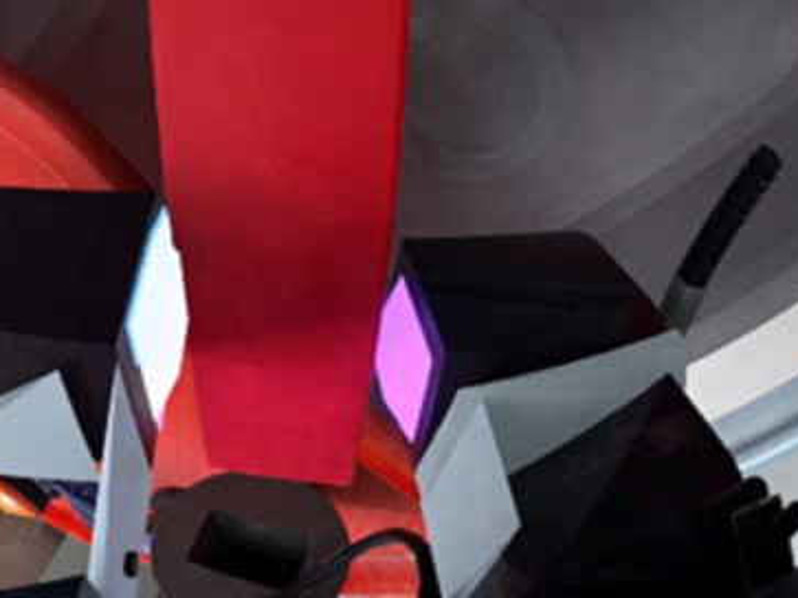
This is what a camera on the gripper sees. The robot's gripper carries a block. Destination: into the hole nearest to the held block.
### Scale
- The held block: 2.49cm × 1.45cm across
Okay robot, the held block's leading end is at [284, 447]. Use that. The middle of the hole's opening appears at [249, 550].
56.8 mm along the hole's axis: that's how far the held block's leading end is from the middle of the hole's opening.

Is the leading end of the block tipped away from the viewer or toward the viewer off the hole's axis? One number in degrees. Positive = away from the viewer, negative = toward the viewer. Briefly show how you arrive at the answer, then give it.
If it were straight, the block would be seen about 26° from end-on
It's seen about 33° from end-on
Its back end leans 33 - 26 = 7° away from the viewer, so its leading end points toward the viewer
So: -7

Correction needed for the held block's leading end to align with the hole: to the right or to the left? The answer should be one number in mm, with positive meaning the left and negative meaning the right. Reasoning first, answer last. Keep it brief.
Leading end at [284, 447], hole at [249, 550]
Gap along the axis ≈ 56.8 mm
Pushed straight in, it lands at [280, 536]
Its miss has a component of 31.7 px to the right
Scale that way ≈ 4.0 px/mm
Offset = 31.7 / 4.0 = 7.9 mm
So: 7.9

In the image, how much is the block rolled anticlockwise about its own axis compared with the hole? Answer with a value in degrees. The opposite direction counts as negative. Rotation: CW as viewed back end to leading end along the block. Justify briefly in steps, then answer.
Across its leading end, its midline runs from [215, 436] to [356, 454]
Matched to the hole, that would run from [218, 429] to [354, 461]
So it's rolled about 8° anticlockwise
So: 8

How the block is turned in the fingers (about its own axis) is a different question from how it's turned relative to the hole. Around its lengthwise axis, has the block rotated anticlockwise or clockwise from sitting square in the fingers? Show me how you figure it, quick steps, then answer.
Across its leading end, its midline runs from [215, 436] to [356, 454]
Square in the fingers, that would run from [213, 446] to [355, 443]
So it's rolled about 11° clockwise
So: Clockwise

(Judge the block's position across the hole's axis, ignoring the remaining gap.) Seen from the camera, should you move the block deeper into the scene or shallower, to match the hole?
Shallower

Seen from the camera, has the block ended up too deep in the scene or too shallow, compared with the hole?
Too deep
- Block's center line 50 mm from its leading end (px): [286, 217]
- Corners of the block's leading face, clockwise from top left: [224, 406], [359, 422], [352, 488], [204, 468]
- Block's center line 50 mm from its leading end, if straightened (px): [291, 246]
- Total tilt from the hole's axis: 6 degrees
